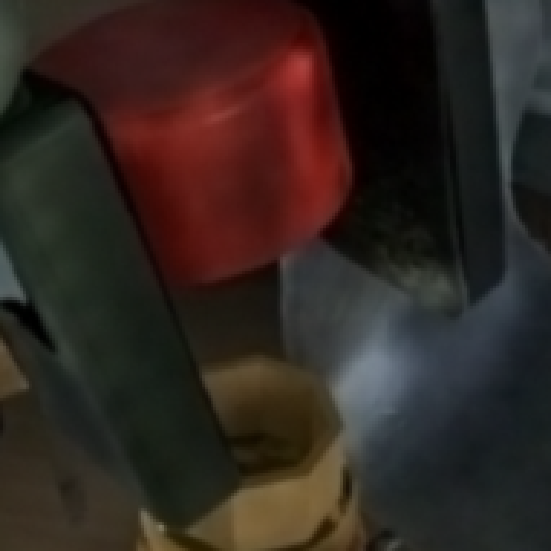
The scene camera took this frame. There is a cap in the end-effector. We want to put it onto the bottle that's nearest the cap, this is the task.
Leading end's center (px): (204, 193)
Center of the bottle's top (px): (247, 418)
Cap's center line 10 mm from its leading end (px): (171, 89)
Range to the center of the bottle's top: 9.7 cm
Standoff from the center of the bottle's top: 26.6 mm
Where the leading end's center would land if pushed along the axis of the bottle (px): (226, 422)
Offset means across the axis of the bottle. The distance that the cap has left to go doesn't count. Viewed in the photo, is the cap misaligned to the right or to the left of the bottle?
Left
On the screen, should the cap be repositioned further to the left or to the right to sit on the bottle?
It should be repositioned further to the right.
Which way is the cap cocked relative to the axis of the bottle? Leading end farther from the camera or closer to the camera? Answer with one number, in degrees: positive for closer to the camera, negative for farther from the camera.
-1
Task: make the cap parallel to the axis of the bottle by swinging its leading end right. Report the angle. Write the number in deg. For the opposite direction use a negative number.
-9
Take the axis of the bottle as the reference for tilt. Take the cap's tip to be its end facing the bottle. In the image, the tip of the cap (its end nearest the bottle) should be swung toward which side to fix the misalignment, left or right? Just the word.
left
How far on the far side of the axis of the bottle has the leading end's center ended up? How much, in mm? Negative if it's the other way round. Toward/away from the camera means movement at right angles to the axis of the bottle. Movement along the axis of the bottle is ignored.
-0.4
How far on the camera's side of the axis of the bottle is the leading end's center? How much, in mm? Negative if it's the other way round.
0.4
